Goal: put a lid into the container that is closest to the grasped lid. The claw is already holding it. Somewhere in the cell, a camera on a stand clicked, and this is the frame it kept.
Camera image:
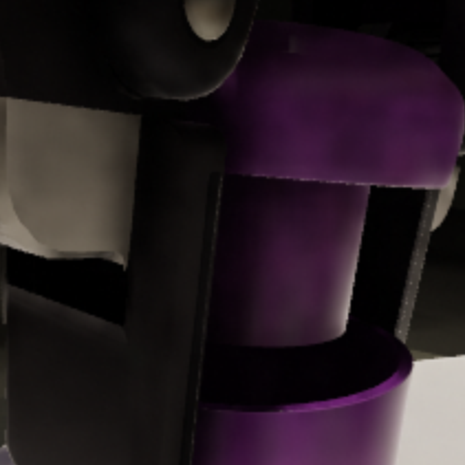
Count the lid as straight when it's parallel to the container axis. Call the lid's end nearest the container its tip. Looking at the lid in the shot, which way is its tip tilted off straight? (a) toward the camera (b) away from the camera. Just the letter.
a
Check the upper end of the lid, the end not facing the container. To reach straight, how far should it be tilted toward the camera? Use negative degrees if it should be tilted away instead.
2°
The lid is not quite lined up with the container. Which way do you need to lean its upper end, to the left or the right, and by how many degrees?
To the left, 4°
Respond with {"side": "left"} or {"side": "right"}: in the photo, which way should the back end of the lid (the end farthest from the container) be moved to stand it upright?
{"side": "left"}
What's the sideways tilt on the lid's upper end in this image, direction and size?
Right, 4°
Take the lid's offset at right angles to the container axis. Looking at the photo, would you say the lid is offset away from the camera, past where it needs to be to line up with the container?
Yes
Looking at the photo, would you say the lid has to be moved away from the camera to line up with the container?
No
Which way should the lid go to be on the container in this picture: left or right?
right
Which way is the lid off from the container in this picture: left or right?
left
